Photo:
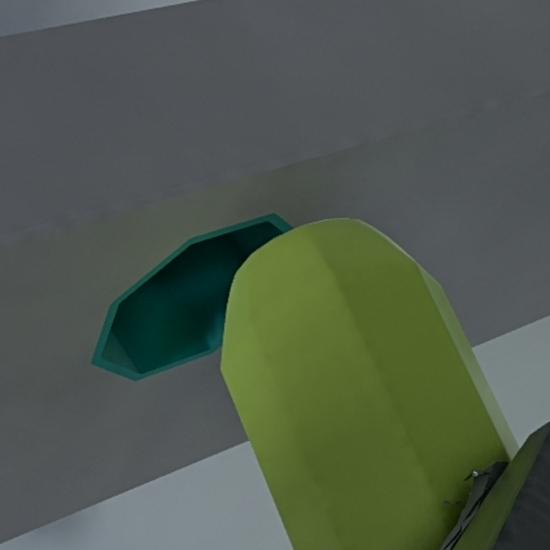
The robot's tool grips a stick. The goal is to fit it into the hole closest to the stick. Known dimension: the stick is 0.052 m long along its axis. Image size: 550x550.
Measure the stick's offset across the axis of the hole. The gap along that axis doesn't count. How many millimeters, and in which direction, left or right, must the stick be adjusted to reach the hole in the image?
9 mm, left

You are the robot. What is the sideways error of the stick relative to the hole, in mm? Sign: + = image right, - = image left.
+9 mm

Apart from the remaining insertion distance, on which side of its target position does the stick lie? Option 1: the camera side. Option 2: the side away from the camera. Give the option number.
1

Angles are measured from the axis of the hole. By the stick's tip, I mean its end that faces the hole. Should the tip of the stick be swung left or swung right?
It should be swung left.
